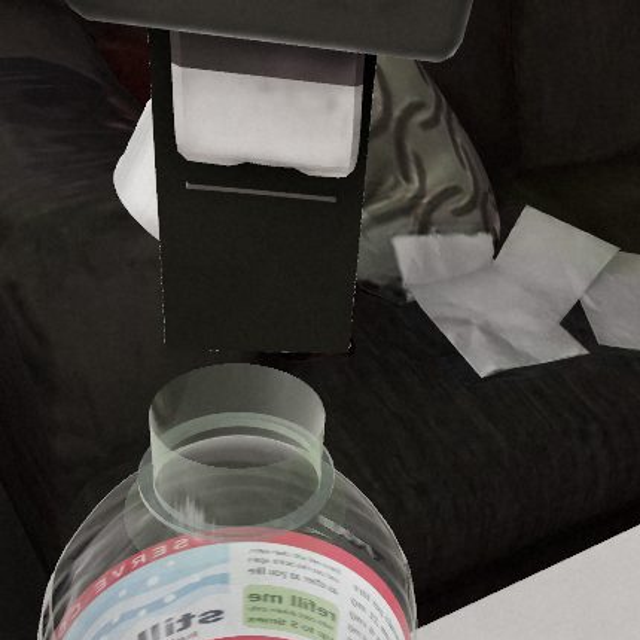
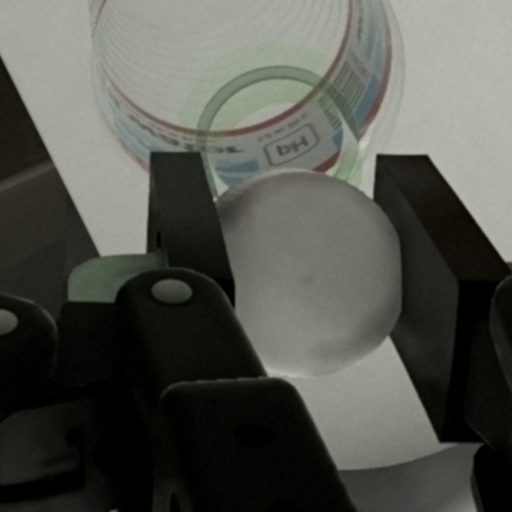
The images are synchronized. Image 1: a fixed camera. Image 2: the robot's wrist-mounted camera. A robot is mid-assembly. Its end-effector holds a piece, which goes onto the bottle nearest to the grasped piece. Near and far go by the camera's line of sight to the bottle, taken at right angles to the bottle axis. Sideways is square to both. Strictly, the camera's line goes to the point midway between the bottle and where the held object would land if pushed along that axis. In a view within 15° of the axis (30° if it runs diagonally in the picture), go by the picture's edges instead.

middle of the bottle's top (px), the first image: (239, 468)
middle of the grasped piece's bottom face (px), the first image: (225, 220)
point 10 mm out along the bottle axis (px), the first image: (239, 417)
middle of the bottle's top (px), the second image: (277, 145)
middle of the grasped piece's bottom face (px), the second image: (289, 266)
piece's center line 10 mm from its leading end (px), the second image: (304, 274)
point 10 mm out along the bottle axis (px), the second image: (287, 169)
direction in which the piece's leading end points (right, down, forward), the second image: [0.00, 0.11, 0.99]
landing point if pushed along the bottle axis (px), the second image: (250, 153)
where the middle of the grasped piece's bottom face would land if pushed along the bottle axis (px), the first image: (229, 449)
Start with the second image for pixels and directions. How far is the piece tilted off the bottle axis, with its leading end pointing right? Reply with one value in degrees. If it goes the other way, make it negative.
-9
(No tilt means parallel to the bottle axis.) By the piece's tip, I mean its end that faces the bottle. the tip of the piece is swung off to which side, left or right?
left
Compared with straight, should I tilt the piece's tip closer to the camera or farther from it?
Closer to the camera.
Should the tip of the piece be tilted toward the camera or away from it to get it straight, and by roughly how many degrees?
Toward the camera, 21°
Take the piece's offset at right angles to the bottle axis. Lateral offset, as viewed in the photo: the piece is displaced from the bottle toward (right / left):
Left
